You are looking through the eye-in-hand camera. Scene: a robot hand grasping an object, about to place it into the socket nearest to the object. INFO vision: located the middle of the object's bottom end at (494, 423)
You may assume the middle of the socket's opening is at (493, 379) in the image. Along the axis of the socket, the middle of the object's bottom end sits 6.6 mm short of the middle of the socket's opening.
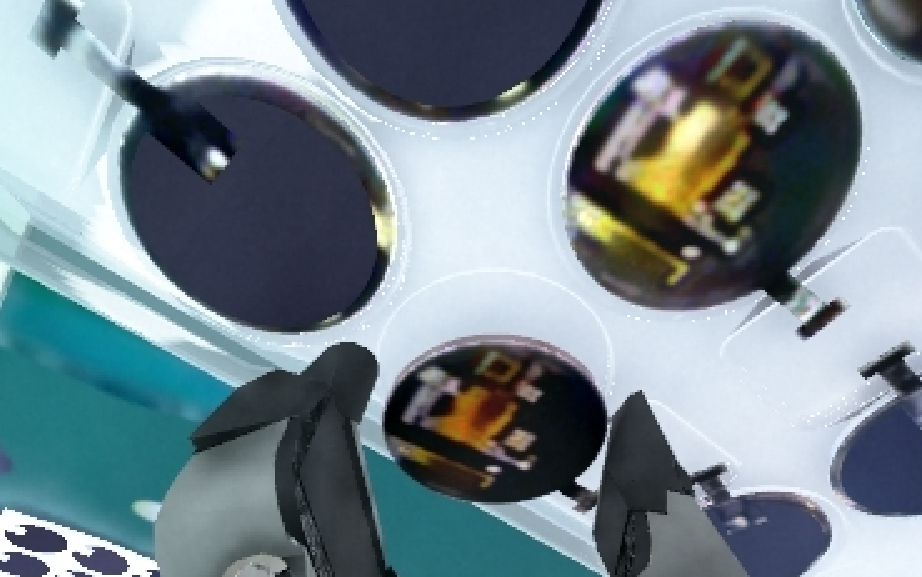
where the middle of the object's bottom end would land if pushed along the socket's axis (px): (494, 402)
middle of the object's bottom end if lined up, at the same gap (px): (493, 400)

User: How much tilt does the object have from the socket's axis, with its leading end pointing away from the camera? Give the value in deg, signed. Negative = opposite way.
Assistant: -1

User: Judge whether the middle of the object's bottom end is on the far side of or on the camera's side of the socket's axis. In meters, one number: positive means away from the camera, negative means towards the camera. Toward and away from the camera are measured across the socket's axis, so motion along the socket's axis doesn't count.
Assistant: 0.0062

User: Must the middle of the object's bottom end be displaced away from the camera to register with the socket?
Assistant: no
